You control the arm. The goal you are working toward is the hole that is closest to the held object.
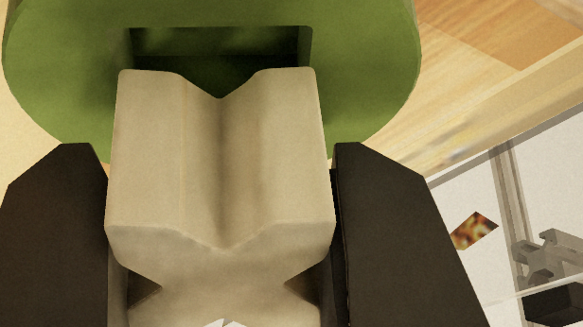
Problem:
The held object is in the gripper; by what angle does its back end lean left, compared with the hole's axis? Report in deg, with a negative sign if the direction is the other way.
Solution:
-1

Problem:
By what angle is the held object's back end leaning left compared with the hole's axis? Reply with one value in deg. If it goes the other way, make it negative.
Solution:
-1

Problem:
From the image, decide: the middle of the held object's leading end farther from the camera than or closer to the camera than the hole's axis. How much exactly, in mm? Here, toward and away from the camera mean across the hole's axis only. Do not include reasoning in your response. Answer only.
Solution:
Farther, 3.7 mm

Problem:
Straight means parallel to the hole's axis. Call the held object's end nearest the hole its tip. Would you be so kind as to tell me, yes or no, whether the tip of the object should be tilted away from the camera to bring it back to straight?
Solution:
No

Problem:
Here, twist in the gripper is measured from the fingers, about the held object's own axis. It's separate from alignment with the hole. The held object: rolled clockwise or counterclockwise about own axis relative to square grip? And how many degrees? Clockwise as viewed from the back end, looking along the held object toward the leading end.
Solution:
Clockwise, 2°

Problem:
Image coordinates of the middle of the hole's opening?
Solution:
[213, 86]

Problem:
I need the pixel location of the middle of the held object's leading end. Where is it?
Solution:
[219, 134]

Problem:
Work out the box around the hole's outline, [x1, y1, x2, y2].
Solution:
[104, 25, 316, 136]

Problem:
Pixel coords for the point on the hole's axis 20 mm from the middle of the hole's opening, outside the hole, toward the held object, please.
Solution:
[213, 220]

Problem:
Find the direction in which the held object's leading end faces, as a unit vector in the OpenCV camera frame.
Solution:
[-0.03, -0.75, 0.66]

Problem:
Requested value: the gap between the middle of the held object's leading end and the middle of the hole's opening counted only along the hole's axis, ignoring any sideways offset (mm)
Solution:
5.3 mm

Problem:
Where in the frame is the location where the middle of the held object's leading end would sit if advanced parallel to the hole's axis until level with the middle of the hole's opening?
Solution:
[219, 101]

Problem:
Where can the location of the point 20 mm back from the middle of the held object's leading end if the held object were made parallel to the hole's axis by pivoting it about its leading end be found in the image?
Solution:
[220, 272]
